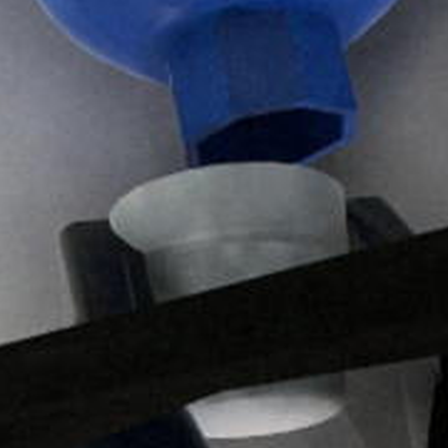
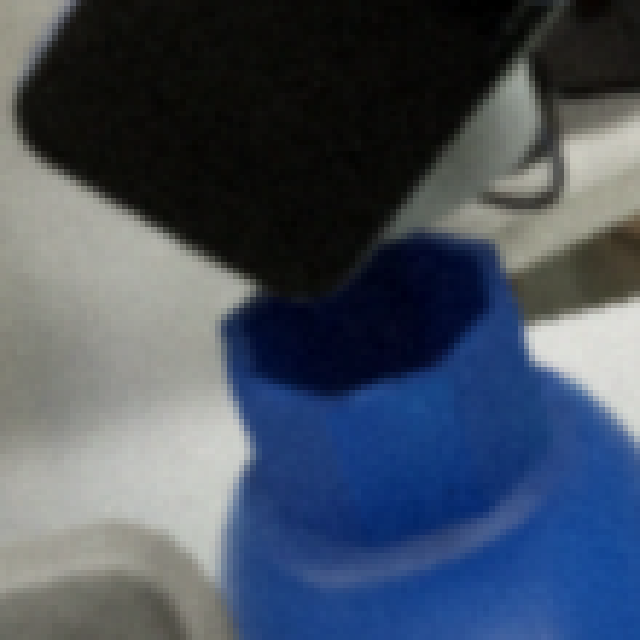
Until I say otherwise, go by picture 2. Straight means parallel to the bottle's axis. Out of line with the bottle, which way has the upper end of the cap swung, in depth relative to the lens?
Away from the lens
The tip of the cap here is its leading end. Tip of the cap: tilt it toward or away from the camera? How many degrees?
Away, 3.1°
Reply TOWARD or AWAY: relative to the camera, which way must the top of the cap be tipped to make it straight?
TOWARD
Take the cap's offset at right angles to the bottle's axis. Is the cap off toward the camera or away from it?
away
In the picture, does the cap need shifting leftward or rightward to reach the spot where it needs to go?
It needs shifting leftward.
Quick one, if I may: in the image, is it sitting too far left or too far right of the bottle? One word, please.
right
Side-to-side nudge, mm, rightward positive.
-1.7 mm
